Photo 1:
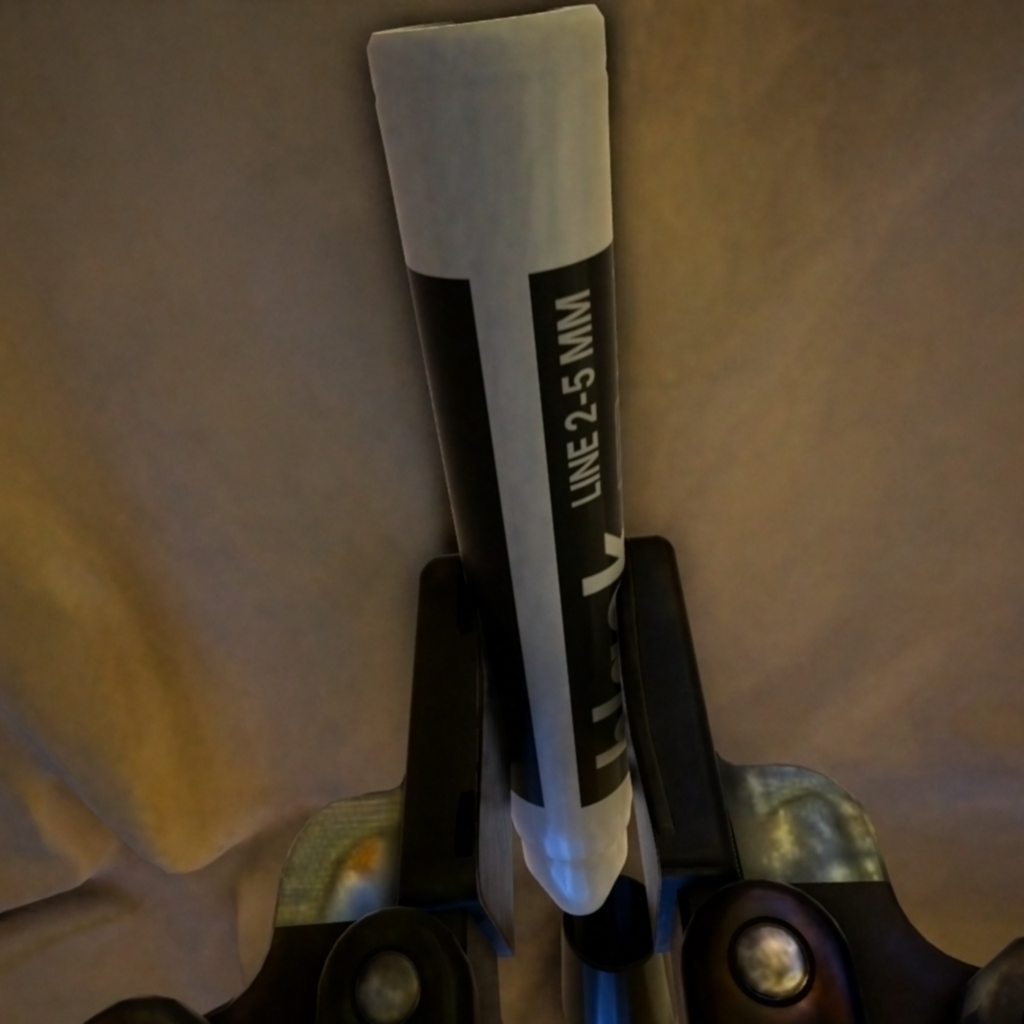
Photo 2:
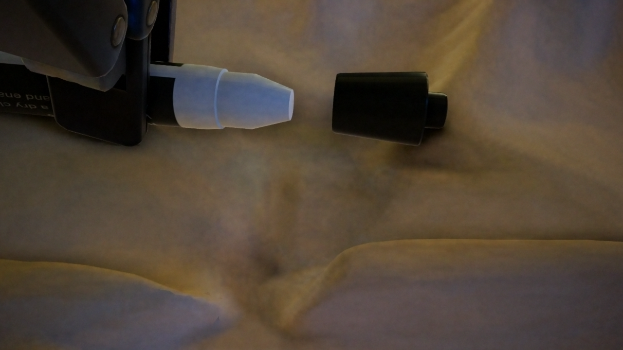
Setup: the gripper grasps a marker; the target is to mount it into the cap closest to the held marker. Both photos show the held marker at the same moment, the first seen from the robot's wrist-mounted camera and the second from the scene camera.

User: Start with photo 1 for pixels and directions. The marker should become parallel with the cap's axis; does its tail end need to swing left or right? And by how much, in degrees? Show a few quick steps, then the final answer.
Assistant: Leading end at x=579, y=889
50 mm back along its center line: x=550, y=624
If it were straight, that would be at x=548, y=621
The difference has a component of 2.1 px right
At about 8.83 px/mm, that's 2.1 / 8.83 = 0.2 mm
Its tail end leans asin(0.2 / 50) = 0° that way
So: 0°

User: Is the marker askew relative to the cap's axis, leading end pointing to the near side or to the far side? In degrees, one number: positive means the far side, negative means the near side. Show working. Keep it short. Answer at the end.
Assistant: If it were straight, the marker would be seen about 34° from end-on
It's seen about 33° from end-on
Its tail end leans 34 - 33 = 1° to the near side, so its leading end points to the far side
So: 1

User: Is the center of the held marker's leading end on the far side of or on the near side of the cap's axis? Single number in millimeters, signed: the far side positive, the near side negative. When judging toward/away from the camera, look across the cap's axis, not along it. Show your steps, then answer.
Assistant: Photo 1: leading end at x=579, y=889, cap at x=612, y=918
Photo 2: leading end at x=291, y=104, cap at x=335, y=103
Let g be the gap along the axis, d the offset away from photo 1's camera, and s the offset to the right in photo 1
s ≈ -4.5 mm
In photo 1 it looks 4.1 mm out along the axis: 0.53 g + 0.85 d + 0.03 s = 4.1
In photo 2 it looks 11.3 mm out along the axis: 1.0 g - 0.04 d - 0.05 s = 11.3
Solving: g = 11.0 mm, d = -1.9 mm
So: -1.9

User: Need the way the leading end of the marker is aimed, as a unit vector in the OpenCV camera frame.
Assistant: [0.11, 0.84, 0.53]

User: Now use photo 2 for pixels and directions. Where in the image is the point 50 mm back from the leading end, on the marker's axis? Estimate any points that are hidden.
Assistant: x=109, y=89

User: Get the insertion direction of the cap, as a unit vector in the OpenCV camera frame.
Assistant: [0.99, 0.09, -0.10]

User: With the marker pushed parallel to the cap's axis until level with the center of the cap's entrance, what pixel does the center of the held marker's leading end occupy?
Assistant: x=333, y=108

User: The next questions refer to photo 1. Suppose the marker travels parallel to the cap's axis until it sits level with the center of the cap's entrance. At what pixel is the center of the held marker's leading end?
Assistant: x=585, y=932

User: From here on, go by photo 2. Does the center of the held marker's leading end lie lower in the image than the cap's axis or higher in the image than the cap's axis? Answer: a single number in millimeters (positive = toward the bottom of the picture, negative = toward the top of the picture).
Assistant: 1.3

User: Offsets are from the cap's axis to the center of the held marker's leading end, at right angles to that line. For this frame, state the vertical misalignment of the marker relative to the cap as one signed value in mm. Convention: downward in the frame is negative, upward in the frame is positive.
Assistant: -1.3 mm

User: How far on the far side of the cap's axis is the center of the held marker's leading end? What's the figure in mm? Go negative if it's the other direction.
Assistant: -4.7
